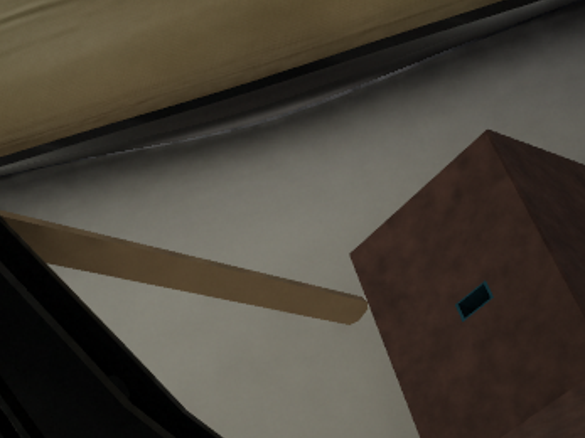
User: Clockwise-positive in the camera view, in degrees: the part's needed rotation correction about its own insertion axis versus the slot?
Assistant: 18°
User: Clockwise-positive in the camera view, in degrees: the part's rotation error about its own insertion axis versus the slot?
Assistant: -18°
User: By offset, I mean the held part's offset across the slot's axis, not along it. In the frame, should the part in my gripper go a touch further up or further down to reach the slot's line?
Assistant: up
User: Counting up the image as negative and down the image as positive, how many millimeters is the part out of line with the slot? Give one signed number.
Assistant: +6.2 mm
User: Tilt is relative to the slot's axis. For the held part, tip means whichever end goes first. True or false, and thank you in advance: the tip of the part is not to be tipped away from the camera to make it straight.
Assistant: True
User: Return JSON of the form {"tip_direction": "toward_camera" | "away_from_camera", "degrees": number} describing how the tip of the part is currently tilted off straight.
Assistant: {"tip_direction": "away_from_camera", "degrees": 16}
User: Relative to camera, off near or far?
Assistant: Near
